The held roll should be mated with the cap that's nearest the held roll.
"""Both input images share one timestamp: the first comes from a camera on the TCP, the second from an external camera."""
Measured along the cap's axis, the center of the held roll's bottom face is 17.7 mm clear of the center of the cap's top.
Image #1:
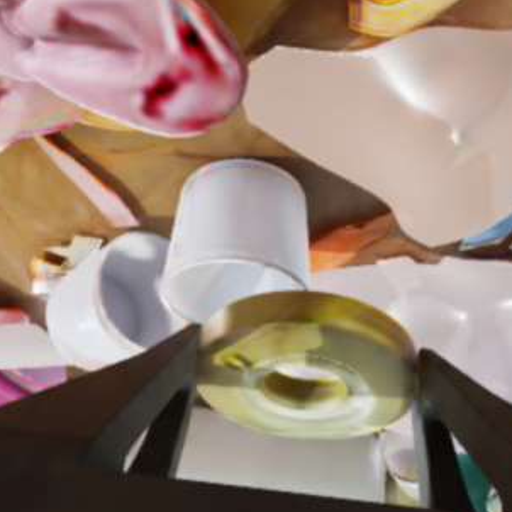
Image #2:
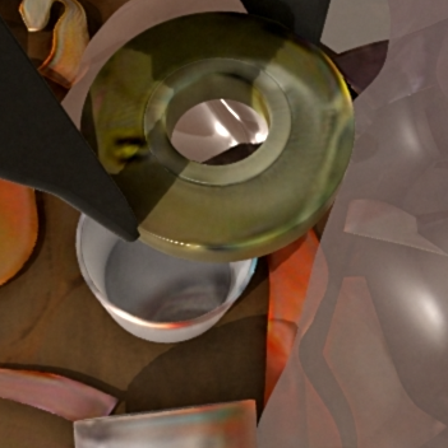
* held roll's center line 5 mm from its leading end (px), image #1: (305, 373)
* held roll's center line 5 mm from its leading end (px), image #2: (219, 130)
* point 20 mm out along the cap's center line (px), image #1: (231, 366)
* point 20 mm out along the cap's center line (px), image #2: (170, 207)

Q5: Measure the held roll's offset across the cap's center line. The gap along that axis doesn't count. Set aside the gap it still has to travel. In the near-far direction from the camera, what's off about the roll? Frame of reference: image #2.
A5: It's too far from the camera.

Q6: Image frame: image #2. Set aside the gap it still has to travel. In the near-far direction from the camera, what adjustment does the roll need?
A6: Move it nearer the camera.

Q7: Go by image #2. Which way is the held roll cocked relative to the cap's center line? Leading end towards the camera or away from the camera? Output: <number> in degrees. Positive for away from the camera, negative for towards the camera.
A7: -1

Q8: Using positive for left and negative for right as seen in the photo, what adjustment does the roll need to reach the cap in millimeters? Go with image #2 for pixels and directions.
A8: +8.8 mm
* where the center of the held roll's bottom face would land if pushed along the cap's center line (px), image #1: (306, 298)
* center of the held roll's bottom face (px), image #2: (220, 141)
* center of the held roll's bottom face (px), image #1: (306, 356)

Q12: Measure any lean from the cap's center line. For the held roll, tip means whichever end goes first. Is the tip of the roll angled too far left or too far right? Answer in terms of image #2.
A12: Too far right

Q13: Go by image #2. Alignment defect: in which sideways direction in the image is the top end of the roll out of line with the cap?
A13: Left
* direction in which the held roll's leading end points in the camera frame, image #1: [0.11, -0.73, 0.68]
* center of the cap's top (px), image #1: (235, 300)
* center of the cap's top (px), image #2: (169, 237)
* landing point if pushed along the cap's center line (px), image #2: (214, 174)

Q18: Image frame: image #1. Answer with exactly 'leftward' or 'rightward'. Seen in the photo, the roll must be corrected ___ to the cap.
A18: leftward

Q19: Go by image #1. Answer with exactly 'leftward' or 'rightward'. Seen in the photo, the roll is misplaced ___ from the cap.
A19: rightward
